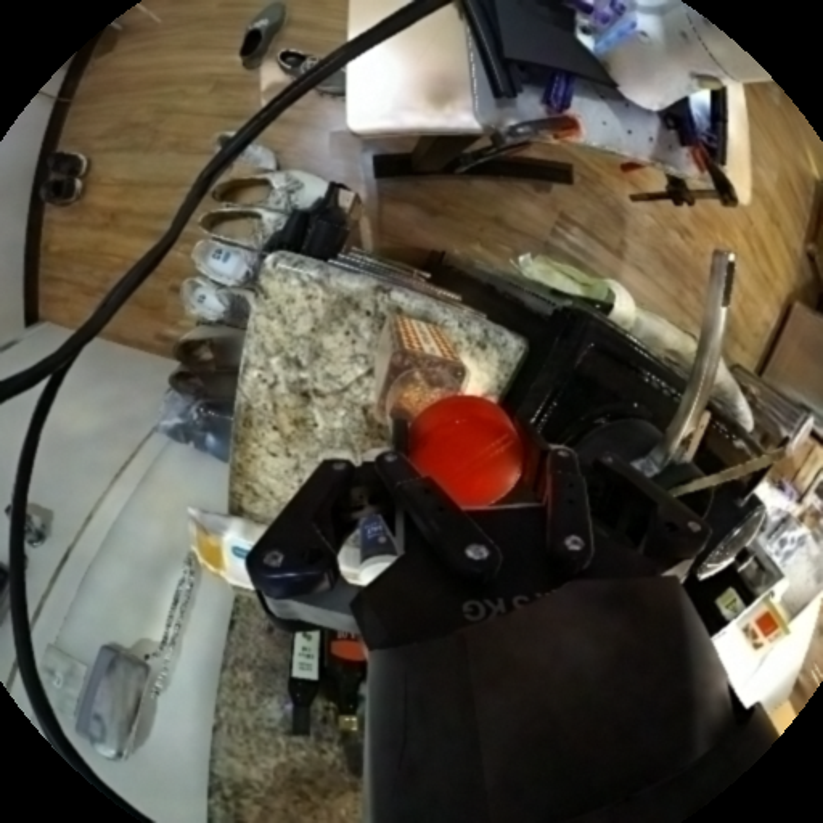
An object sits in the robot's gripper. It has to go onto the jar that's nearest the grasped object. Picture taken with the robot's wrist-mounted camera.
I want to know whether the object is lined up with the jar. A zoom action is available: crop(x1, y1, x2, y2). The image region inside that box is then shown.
crop(320, 310, 540, 530)
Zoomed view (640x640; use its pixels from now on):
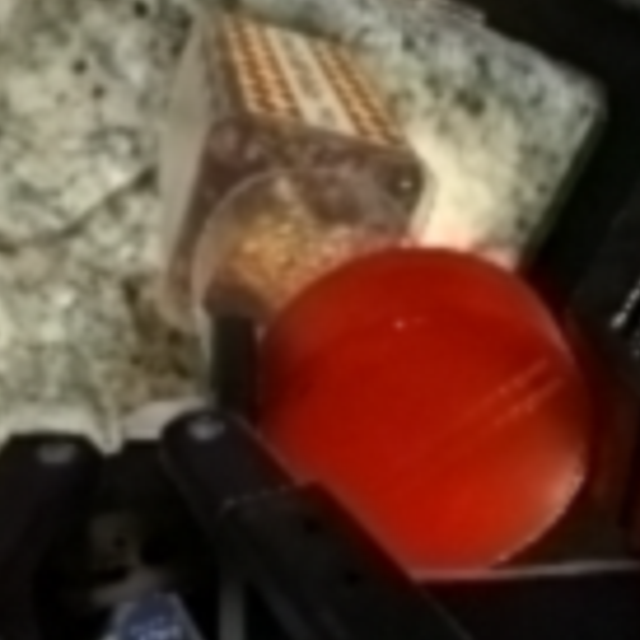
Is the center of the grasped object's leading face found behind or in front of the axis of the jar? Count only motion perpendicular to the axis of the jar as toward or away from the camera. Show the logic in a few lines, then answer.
Leading end at (407, 392), jar at (319, 321)
Gap along the axis ≈ 36.9 mm
Pushed straight on, it lands at (366, 288)
Its miss has a component of 16.3 px toward the viewer
Scale that way ≈ 4.03 px/mm
Offset = 16.3 / 4.03 = 4.0 mm
Final answer: In front
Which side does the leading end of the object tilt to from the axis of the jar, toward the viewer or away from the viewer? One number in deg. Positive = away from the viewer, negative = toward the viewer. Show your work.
If it were straight, the object would be seen about 39° from end-on
It's seen about 34° from end-on
Its rear end leans 39 - 34 = 5° toward the viewer, so its leading end points away from the viewer
Final answer: 5
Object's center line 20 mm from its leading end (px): (427, 459)
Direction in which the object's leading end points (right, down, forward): [-0.04, -0.45, 0.89]
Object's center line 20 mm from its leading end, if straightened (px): (435, 464)
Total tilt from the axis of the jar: 5 degrees
